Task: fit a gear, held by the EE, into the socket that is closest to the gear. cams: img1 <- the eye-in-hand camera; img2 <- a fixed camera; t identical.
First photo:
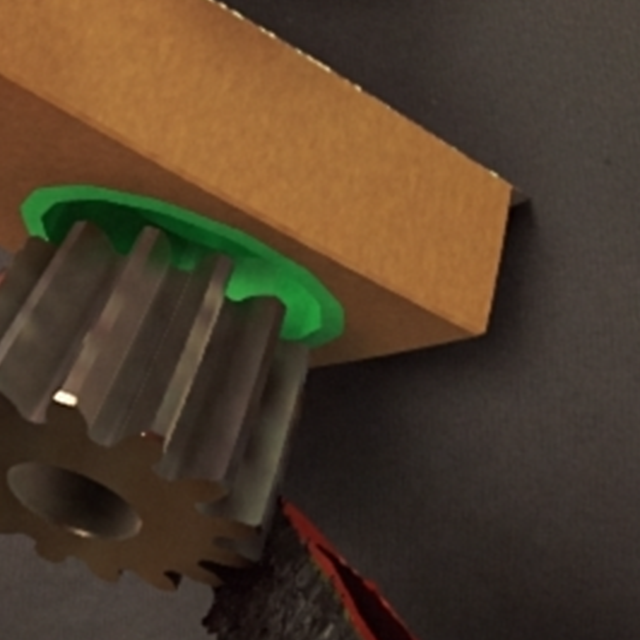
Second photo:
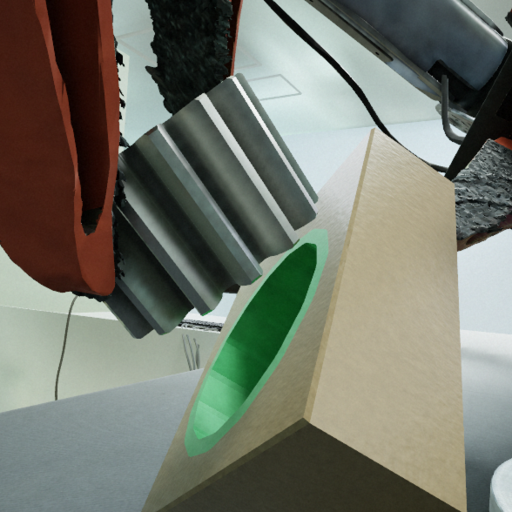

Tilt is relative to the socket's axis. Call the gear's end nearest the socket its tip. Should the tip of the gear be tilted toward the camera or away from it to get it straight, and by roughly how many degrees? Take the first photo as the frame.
Toward the camera, 24°
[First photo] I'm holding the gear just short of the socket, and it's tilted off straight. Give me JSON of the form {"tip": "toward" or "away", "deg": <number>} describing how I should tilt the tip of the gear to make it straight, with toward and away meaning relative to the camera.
{"tip": "toward", "deg": 24}
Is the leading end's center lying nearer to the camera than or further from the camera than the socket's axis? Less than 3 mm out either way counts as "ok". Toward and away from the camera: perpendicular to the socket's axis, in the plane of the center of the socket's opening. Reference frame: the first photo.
Nearer
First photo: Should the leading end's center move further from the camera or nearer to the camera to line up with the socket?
Further
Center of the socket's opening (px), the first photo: (177, 279)
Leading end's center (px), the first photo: (148, 344)
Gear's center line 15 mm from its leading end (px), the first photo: (106, 434)
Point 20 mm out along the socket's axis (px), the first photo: (124, 402)
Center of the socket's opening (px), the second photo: (252, 335)
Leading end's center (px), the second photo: (221, 262)
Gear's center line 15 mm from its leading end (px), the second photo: (173, 195)
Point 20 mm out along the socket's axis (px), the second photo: (165, 282)
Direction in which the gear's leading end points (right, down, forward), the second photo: [0.55, 0.77, 0.31]
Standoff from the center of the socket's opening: 13.3 mm
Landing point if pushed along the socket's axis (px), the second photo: (280, 299)
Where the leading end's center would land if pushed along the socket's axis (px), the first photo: (185, 256)
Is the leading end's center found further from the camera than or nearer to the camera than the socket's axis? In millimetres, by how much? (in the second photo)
Nearer, 4.8 mm
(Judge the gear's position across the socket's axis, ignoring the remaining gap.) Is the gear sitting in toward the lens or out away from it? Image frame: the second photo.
in
